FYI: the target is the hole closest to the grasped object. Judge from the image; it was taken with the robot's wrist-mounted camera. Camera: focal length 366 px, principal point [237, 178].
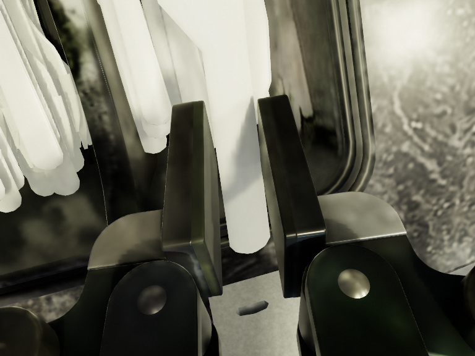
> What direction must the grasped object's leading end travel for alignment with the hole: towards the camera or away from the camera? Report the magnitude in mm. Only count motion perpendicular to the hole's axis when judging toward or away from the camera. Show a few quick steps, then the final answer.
Leading end at [252, 251], hole at [252, 308]
Gap along the axis ≈ 66.1 mm
Pushed straight in, it lands at [264, 317]
Its miss has a component of 10.9 px towards the camera
Scale that way ≈ 2.16 px/mm
Offset = 10.9 / 2.16 = 5.0 mm
Answer: Away, 5.0 mm
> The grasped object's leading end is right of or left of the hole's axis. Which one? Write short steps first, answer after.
Leading end at [252, 251], hole at [252, 308]
Gap along the axis ≈ 66.1 mm
Pushed straight in, it lands at [264, 317]
Its miss has a component of 10.0 px right
Scale that way ≈ 2.14 px/mm
Offset = 10.0 / 2.14 = 4.7 mm
Answer: Right
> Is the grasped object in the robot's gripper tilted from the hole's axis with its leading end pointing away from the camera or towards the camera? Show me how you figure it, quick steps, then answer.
If it were straight, the grasped object would be seen about 28° from end-on
It's seen about 35° from end-on
Its tail end leans 35 - 28 = 7° away from the camera, so its leading end points towards the camera
Answer: Towards
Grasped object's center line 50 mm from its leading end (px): [230, 124]
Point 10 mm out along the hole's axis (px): [250, 301]
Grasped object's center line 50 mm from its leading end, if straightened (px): [232, 144]
